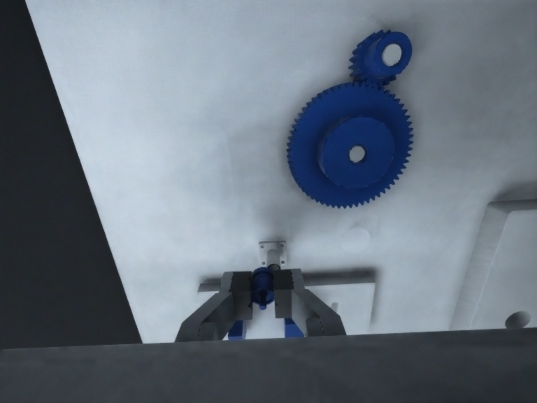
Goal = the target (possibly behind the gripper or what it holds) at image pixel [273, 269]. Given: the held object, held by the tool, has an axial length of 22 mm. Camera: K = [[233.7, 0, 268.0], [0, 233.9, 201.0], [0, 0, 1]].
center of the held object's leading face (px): [263, 276]
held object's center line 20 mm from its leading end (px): [262, 305]
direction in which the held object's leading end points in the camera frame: [-0.01, -0.39, 0.92]
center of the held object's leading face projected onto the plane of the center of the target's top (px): [263, 271]
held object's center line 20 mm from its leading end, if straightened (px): [263, 304]
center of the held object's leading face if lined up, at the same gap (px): [273, 274]
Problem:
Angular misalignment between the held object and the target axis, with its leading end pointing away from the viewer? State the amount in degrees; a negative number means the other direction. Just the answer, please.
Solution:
-2
